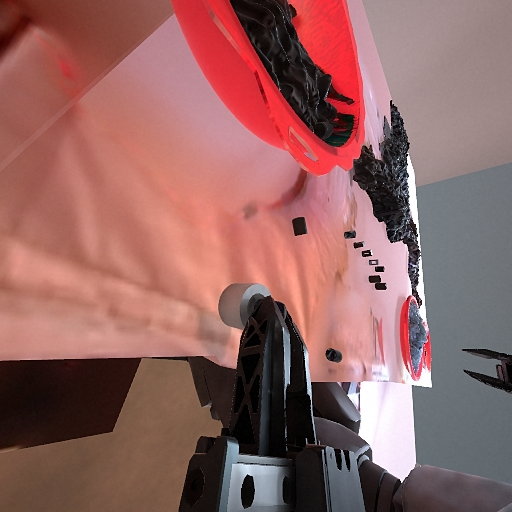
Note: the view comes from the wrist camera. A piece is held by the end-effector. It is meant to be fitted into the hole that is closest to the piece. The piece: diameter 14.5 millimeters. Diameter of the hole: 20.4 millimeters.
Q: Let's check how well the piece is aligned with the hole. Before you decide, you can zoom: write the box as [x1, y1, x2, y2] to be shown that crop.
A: [210, 270, 310, 370]
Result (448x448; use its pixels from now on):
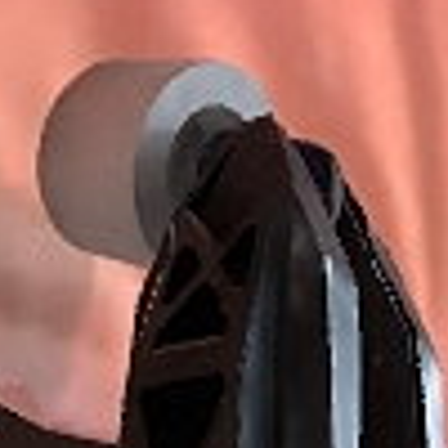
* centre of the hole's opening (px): x=214, y=168
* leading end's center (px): x=227, y=173
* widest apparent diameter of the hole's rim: 130 px
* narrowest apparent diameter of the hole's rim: 88 px
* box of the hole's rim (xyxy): [166, 104, 256, 234]
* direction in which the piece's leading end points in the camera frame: [-0.69, 0.03, 0.72]
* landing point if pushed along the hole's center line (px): x=222, y=172
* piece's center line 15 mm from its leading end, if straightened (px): x=298, y=183
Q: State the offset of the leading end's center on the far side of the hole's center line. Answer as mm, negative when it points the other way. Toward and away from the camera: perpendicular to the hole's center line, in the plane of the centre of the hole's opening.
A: +2
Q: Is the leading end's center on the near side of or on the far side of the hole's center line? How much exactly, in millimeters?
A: 2 mm to the far side
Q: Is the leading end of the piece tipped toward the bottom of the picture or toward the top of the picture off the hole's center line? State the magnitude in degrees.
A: 3.3° up
